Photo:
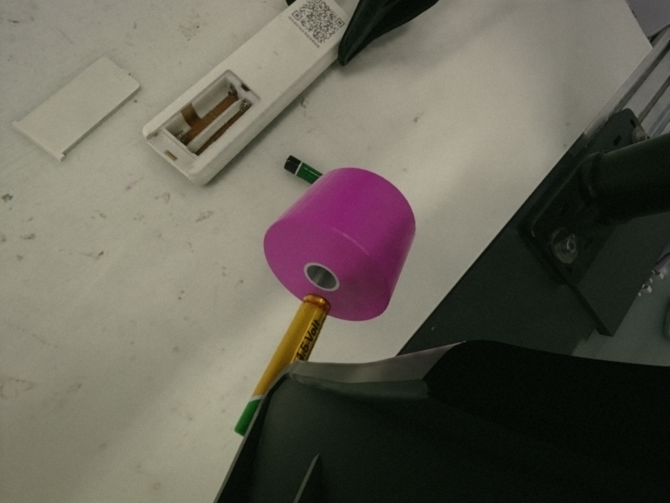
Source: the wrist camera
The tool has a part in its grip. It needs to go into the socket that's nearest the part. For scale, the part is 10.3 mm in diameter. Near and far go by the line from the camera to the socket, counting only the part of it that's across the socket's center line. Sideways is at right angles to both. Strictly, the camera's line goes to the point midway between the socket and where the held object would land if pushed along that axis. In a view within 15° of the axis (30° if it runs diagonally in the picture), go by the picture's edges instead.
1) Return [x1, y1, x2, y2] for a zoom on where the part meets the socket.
[230, 230, 400, 400]
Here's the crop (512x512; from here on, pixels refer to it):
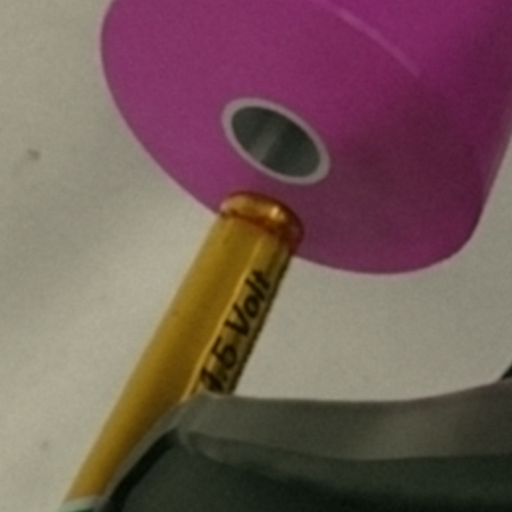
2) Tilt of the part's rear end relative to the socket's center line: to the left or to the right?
Right
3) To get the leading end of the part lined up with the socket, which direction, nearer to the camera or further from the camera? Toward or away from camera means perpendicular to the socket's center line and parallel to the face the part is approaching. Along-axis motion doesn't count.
Nearer
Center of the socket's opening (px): (274, 142)
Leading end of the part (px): (266, 215)
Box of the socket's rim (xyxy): [231, 106, 320, 177]
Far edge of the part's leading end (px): (254, 232)
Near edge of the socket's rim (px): (289, 118)
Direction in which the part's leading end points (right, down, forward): [0.35, -0.68, 0.64]
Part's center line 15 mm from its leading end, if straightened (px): (198, 324)
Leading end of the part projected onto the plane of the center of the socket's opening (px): (297, 165)
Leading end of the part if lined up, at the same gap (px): (241, 192)
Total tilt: 5.1 degrees
